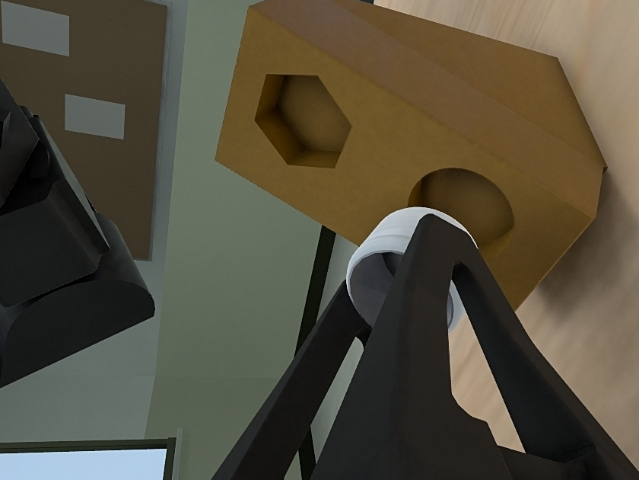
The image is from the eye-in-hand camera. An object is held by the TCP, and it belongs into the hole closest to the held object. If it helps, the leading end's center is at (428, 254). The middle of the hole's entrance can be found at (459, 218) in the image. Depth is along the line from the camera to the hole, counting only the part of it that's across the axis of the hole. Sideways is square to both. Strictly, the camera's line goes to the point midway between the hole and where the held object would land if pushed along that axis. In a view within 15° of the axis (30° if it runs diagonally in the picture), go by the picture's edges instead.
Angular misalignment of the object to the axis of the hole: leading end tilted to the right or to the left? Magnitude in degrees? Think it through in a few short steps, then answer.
Leading end at (428, 254)
10 mm back along its center line: (416, 274)
If it were straight, that would be at (417, 275)
The difference has a component of 1.7 px to the left
At about 3.71 px/mm, that's 1.7 / 3.71 = 0.5 mm
Its rear end leans asin(0.5 / 10) = 3° that way, so its leading end points to the right
Answer: 3 degrees right
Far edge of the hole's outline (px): (438, 255)
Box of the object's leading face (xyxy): [377, 204, 482, 300]
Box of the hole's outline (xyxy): [407, 168, 513, 263]
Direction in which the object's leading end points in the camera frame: [0.34, -0.51, 0.79]
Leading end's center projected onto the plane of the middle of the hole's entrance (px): (451, 213)
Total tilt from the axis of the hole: 3 degrees
